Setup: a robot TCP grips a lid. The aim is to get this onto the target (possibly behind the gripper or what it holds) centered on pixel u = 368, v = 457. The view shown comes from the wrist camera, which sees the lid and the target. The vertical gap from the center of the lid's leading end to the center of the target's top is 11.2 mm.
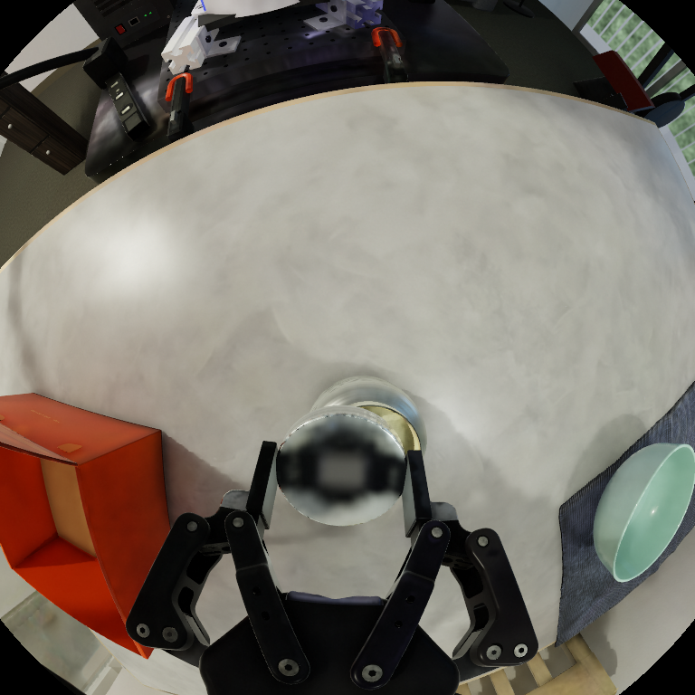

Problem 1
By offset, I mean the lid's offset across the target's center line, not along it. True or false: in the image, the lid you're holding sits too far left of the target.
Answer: True
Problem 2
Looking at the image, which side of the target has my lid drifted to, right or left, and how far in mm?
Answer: Left, 14 mm
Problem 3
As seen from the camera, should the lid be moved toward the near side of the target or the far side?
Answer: far
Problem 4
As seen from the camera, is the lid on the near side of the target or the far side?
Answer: near
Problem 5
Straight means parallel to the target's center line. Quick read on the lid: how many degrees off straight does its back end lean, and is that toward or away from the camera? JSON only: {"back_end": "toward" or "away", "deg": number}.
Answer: {"back_end": "away", "deg": 7}
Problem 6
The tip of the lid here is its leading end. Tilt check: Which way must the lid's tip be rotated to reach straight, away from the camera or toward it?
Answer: The tip must be rotated 7° away from the camera.
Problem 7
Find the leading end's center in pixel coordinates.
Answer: (342, 463)
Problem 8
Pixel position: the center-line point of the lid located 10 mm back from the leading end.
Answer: (341, 473)
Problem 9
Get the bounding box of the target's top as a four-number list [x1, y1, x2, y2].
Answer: [314, 405, 420, 503]
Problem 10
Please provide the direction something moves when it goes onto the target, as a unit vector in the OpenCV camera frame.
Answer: [-0.01, 0.01, 1.00]
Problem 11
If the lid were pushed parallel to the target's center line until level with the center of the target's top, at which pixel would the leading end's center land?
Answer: (342, 456)
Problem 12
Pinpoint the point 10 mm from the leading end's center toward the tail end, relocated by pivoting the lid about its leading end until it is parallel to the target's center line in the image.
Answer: (341, 471)
